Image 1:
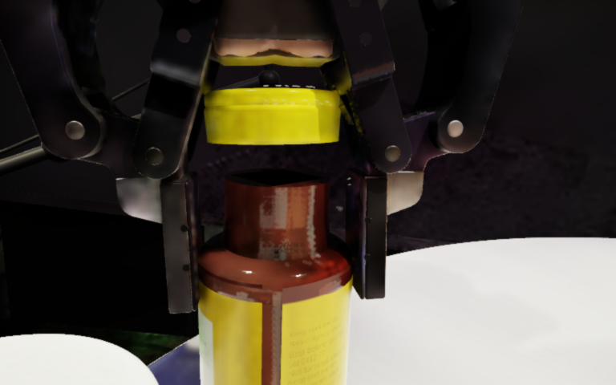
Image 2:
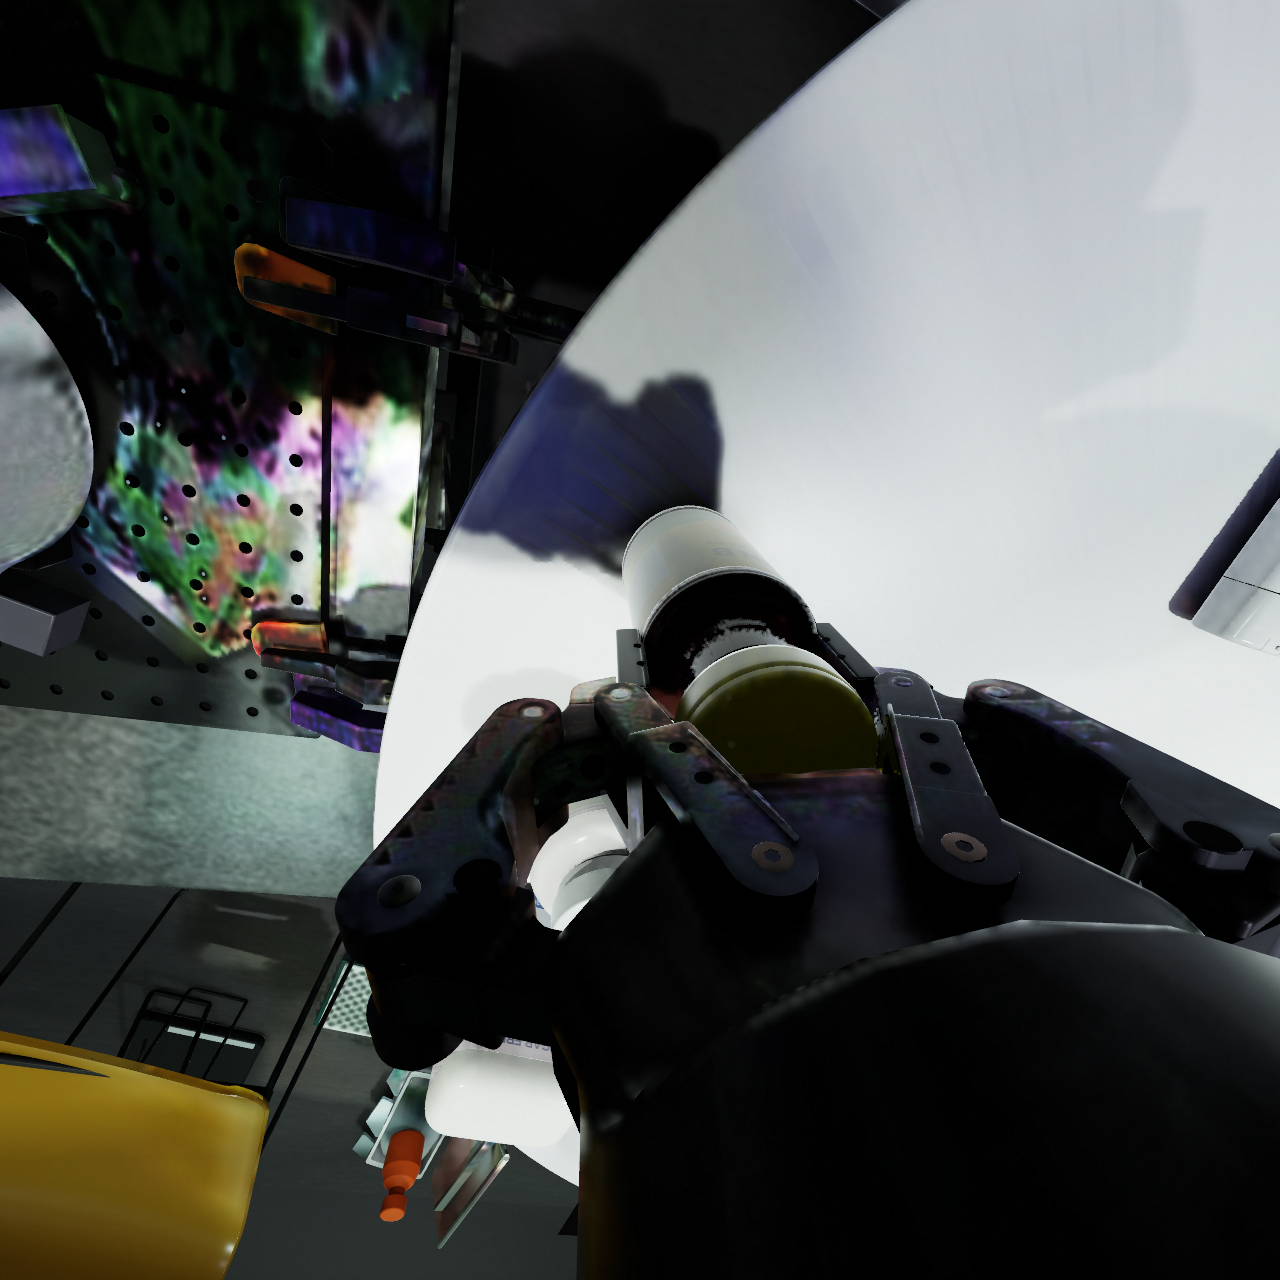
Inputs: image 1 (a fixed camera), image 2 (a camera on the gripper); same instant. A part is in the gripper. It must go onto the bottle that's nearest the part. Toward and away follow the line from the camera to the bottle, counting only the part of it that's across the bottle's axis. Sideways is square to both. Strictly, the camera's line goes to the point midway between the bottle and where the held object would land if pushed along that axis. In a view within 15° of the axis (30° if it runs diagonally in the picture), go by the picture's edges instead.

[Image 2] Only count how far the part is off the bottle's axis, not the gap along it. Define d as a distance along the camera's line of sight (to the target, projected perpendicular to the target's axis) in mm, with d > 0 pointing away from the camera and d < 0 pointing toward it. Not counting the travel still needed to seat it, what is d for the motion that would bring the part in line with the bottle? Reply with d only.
1.7

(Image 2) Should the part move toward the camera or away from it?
away

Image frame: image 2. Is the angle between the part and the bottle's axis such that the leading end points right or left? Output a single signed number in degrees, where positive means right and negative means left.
0.5

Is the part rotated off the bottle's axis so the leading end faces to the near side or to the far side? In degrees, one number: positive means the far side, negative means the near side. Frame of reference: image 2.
3.1

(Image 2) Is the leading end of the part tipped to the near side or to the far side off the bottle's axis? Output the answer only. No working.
Far side
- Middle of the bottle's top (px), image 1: (277, 176)
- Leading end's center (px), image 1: (273, 140)
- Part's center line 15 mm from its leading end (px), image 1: (272, 90)
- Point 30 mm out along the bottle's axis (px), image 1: (279, 75)
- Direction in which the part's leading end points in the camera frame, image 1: [0.01, 0.98, 0.18]
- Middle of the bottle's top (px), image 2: (754, 705)
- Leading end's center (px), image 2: (762, 727)
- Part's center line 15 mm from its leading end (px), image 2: (781, 767)
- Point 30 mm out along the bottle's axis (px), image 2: (796, 789)
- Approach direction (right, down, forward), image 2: [-0.09, -0.43, 0.90]
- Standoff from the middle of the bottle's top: 10.8 mm
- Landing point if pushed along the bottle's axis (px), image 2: (749, 701)
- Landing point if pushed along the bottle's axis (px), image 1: (273, 175)

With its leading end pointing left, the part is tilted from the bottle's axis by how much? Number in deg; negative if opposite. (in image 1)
-2.0

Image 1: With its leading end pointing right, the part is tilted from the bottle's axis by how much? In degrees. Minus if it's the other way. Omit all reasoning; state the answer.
2.0
